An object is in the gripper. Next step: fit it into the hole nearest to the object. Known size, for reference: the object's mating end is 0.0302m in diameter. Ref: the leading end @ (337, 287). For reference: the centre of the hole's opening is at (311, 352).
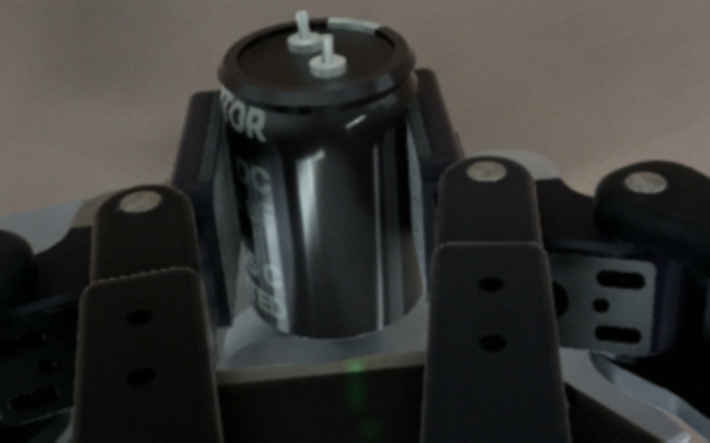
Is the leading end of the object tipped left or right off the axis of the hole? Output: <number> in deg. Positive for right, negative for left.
15.0
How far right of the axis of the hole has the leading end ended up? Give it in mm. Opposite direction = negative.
2
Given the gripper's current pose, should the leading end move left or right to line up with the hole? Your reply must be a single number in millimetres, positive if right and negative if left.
-2
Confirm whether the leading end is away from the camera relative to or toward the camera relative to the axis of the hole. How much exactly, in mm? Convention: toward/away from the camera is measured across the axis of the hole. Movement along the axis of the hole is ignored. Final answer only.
0 mm
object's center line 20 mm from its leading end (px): (328, 188)
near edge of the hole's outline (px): (296, 413)
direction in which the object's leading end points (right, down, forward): [0.04, 0.87, 0.49]
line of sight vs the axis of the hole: 48.9°
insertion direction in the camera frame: [-0.22, 0.84, 0.49]
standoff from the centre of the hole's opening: 15 mm
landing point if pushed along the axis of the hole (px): (321, 353)
